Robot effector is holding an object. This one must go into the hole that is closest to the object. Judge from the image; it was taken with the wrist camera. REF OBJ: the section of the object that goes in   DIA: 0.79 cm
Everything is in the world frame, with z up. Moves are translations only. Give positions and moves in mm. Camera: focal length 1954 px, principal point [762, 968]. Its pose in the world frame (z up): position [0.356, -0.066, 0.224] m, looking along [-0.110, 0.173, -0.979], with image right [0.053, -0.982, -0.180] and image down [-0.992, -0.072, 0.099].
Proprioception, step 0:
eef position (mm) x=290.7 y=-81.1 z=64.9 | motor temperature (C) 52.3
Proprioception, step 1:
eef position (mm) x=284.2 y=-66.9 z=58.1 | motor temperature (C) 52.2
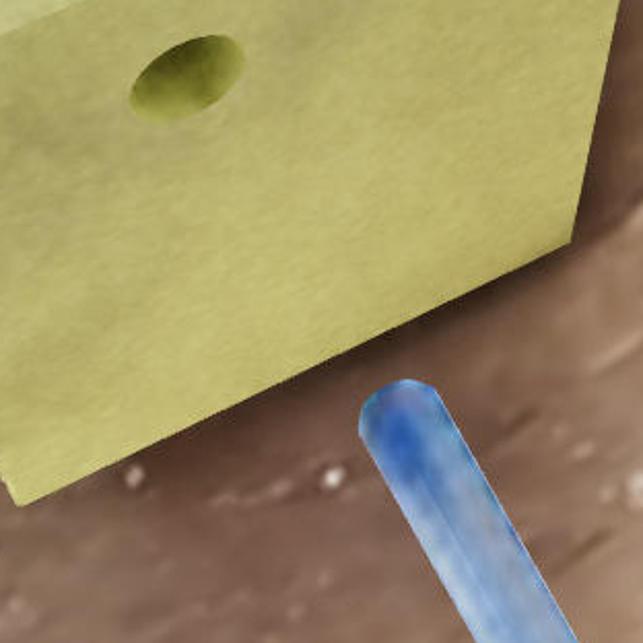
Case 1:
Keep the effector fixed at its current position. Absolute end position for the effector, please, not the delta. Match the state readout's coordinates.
x=284.2 y=-66.9 z=58.1
